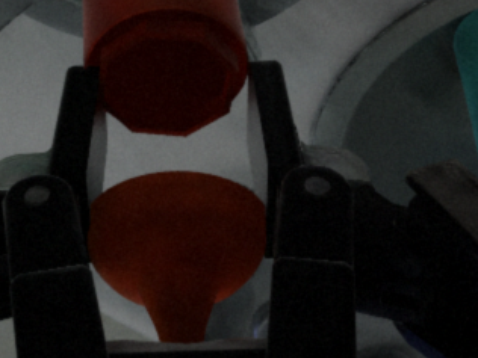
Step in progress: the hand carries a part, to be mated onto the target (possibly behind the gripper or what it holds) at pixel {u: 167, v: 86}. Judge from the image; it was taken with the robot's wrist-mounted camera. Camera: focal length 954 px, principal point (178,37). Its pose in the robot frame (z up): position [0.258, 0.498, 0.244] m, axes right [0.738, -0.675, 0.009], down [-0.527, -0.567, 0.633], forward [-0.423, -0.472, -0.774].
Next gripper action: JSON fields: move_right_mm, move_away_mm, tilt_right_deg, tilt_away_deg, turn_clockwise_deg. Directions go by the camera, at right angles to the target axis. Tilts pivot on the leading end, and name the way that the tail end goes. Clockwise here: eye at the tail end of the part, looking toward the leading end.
{"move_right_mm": -1.7, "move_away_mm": -11.1, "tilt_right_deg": 1, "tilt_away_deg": -5, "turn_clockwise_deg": 0}
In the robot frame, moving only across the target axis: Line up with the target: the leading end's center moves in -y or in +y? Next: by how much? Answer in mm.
+y, 9 mm
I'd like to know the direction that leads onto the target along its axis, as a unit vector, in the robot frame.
[0.00, 0.00, -1.00]
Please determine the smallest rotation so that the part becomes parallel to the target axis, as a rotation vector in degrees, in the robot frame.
[-3, 4, 0]
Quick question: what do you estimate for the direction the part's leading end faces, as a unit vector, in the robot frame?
[0.06, 0.05, -1.00]
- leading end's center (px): (176,226)
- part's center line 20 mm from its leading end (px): (176,322)
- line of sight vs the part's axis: 55°
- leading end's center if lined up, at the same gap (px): (167,186)
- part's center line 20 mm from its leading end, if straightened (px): (177,317)
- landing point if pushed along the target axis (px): (175,125)
